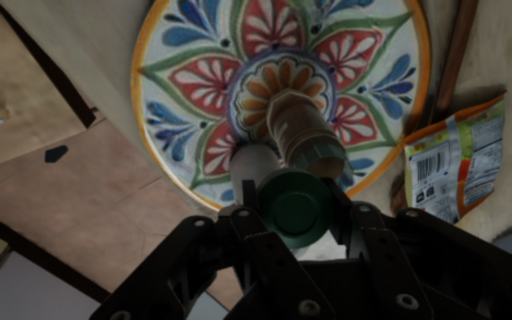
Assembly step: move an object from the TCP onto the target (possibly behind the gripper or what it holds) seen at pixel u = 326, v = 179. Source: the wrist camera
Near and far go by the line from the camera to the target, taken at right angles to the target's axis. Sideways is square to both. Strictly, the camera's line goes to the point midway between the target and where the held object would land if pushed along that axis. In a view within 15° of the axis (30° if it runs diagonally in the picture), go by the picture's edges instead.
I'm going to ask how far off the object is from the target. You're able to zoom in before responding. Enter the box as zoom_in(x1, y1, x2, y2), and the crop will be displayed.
zoom_in(140, 50, 410, 320)
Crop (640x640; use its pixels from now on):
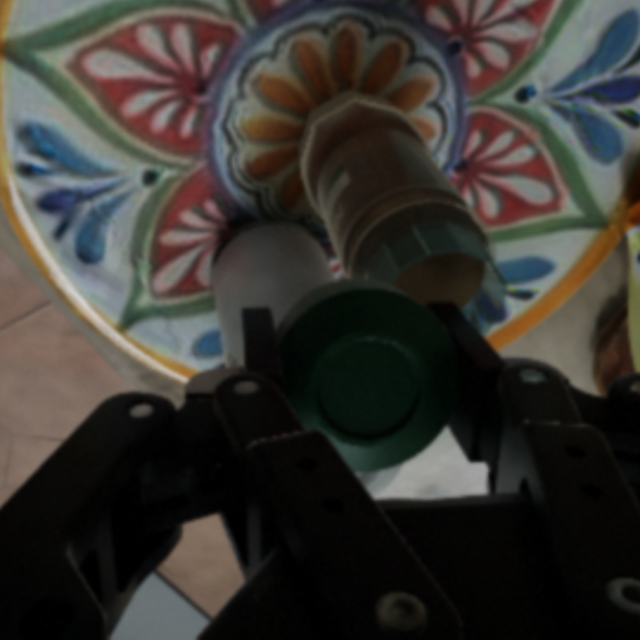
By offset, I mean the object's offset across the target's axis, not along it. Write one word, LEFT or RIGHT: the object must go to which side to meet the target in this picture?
RIGHT
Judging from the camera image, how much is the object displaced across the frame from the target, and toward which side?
25.0 mm toward the left
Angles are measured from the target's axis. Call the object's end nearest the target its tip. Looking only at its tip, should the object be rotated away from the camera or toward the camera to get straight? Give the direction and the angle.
Toward the camera, 22°
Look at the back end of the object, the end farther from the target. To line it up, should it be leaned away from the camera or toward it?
Away
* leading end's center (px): (354, 361)
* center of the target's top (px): (442, 306)
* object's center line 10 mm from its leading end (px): (361, 375)
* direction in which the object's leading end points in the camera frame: [-0.06, -0.17, 0.98]
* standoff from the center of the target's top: 15.6 mm
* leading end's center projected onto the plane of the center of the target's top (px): (340, 321)
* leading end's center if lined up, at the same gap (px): (463, 344)
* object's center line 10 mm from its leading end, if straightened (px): (363, 391)
